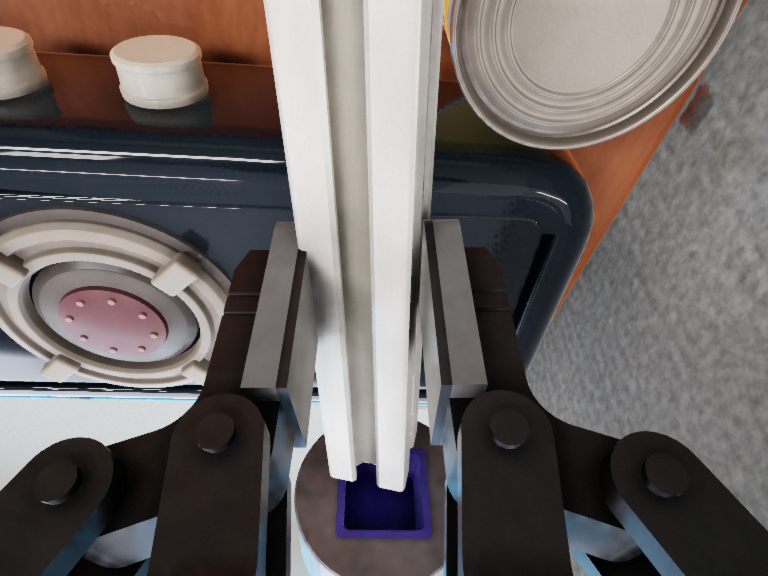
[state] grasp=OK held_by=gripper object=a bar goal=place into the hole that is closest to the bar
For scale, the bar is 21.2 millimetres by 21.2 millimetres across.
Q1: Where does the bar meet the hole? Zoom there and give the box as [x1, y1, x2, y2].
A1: [270, 226, 620, 576]
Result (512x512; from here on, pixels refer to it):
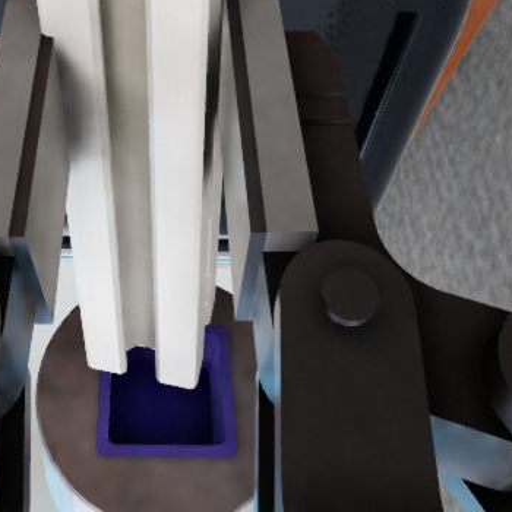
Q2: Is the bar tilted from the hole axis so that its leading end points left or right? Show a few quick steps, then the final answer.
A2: Leading end at (153, 328)
50 mm back along its center line: (148, 143)
If it were straight, that would be at (171, 167)
The difference has a component of 27.6 px left
At about 6.66 px/mm, that's 27.6 / 6.66 = 4.1 mm
Its back end leans asin(4.1 / 50) = 5° that way, so its leading end points right
Answer: Right
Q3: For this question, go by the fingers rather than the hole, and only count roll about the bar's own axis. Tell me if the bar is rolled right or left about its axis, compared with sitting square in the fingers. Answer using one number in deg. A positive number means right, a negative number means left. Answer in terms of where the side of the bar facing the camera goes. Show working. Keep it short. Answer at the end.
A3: Across its leading end, its midline runs from (101, 318) to (206, 339)
Square in the fingers, that would run from (99, 329) to (207, 328)
So it's rolled about 13° left
Answer: -13
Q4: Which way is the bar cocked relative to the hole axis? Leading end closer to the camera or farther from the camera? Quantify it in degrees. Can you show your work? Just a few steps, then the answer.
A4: Leading end at (153, 328)
50 mm back along its center line: (148, 143)
If it were straight, that would be at (171, 167)
The difference has a component of 22.0 px farther from the camera
At about 5.12 px/mm, that's 22.0 / 5.12 = 4.3 mm
Its back end leans asin(4.3 / 50) = 5° that way, so its leading end points closer to the camera
Answer: Closer, 5°
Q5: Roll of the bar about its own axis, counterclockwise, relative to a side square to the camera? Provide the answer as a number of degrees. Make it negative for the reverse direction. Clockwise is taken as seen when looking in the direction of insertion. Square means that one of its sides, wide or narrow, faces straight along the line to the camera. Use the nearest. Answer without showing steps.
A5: -15
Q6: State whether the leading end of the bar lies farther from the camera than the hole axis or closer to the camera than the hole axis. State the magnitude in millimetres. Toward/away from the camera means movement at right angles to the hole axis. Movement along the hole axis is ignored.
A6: Farther, 6.5 mm
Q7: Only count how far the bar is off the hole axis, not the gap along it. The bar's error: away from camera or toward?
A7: Away from the camera.
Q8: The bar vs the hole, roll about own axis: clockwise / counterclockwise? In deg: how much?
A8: Clockwise, 14°
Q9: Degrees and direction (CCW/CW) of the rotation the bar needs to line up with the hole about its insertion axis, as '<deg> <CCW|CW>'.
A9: 14 CCW
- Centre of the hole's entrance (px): (165, 385)
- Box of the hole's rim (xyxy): [107, 331, 225, 445]
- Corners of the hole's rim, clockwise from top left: (112, 331), (218, 333), (225, 445), (107, 444)
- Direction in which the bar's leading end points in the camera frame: [0.01, 0.77, 0.63]
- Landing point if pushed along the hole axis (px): (150, 351)
